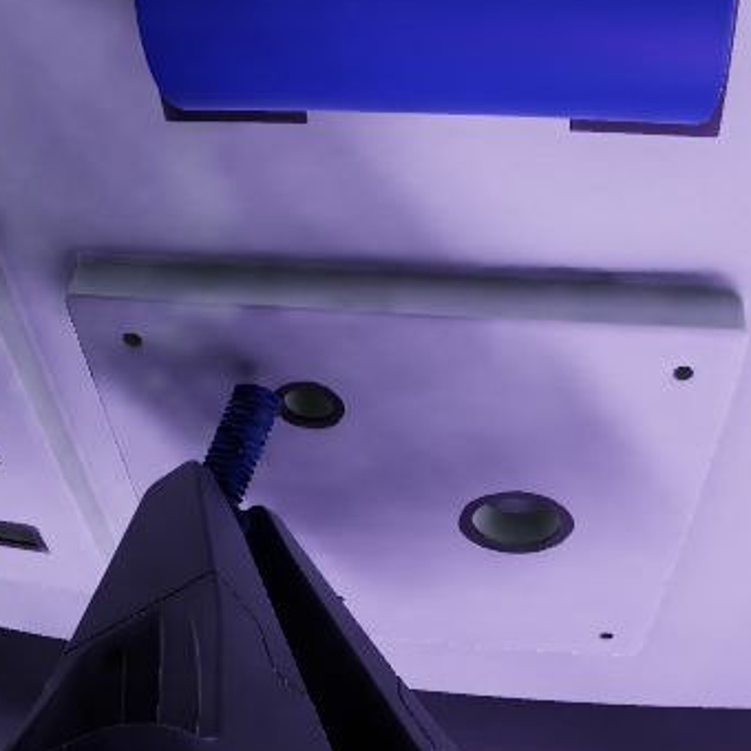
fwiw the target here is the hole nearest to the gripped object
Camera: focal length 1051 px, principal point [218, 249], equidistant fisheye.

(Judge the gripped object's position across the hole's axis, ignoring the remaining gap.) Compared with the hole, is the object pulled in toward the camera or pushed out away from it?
Pulled in
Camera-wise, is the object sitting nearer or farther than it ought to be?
nearer
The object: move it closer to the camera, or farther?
Farther
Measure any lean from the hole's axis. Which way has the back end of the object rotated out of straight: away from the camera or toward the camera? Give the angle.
Away from the camera, 16°
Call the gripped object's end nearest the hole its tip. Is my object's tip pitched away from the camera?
No.
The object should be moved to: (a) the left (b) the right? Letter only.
b
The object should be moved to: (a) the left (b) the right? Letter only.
b
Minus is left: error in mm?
-8.5 mm
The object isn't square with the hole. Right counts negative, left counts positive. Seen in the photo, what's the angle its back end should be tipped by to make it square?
-7°
